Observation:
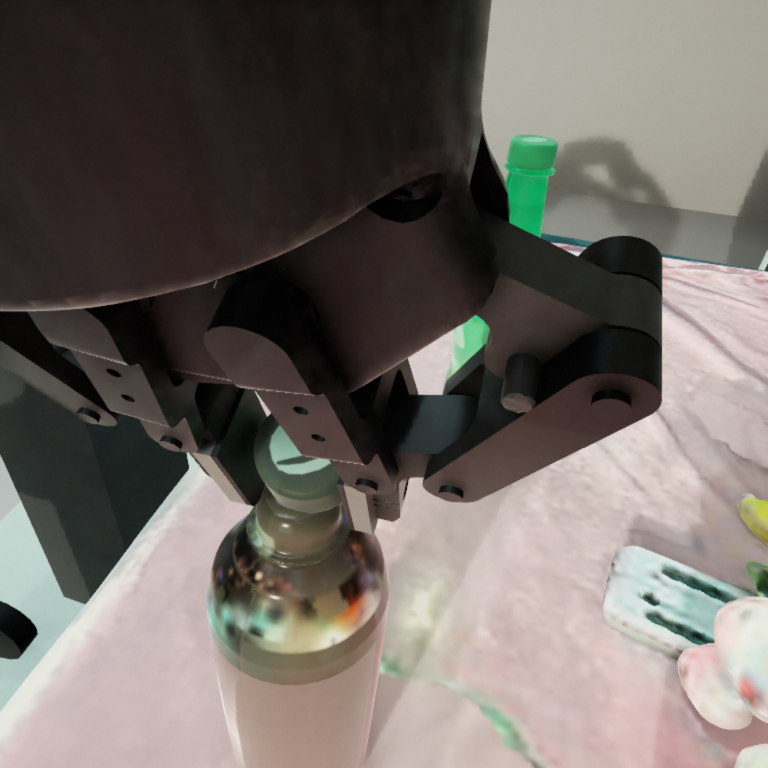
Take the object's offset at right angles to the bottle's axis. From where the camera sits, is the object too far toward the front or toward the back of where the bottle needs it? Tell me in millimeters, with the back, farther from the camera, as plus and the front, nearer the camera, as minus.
-2.1 mm
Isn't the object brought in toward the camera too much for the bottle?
Yes
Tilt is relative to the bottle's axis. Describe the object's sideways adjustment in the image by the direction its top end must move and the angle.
Right, 10°
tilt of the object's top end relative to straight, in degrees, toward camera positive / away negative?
+25°
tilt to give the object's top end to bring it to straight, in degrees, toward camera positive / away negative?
-25°
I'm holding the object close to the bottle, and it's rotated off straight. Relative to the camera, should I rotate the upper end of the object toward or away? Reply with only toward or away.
away
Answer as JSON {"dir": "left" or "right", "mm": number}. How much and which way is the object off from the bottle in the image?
{"dir": "right", "mm": 4.7}
